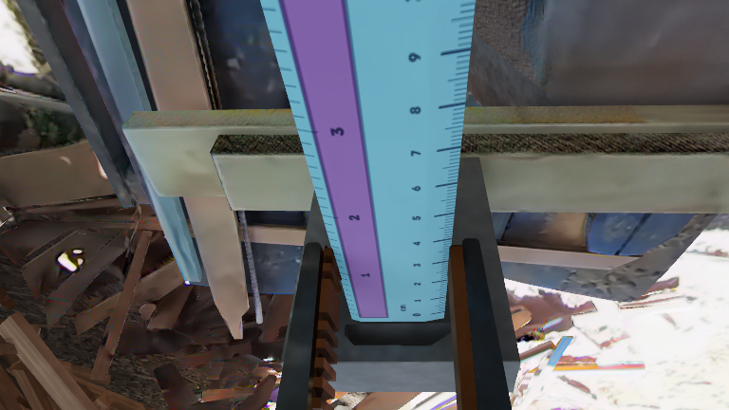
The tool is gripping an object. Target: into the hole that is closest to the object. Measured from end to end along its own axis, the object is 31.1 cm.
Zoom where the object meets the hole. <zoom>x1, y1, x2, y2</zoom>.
<zoom>230, 30, 590, 390</zoom>
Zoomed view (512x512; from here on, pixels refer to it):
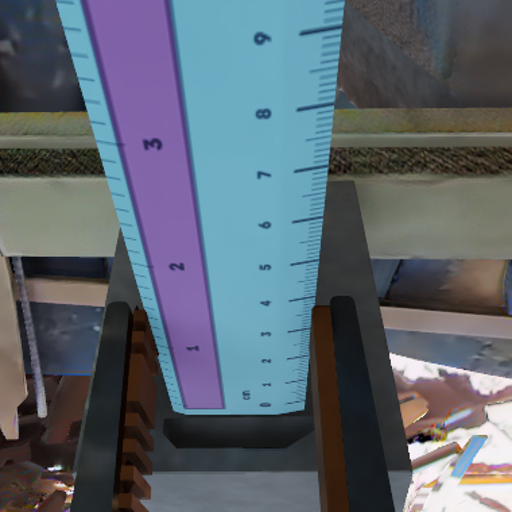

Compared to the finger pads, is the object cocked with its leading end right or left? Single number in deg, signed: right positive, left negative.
0

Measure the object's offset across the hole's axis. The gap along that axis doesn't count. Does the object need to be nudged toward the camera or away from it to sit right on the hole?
Toward it

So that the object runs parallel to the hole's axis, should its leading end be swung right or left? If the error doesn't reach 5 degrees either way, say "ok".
ok

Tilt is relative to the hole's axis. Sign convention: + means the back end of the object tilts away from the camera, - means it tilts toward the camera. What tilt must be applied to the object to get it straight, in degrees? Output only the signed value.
+8

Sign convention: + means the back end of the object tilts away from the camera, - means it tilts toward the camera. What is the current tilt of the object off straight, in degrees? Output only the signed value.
-8

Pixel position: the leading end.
(238, 410)

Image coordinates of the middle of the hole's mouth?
(239, 432)

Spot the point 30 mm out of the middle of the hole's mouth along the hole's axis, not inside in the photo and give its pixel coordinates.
(229, 353)

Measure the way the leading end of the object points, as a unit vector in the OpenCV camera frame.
[0.10, 0.61, 0.78]

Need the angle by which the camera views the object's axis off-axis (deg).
24 degrees

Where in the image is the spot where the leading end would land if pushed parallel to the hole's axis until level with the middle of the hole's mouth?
(239, 422)
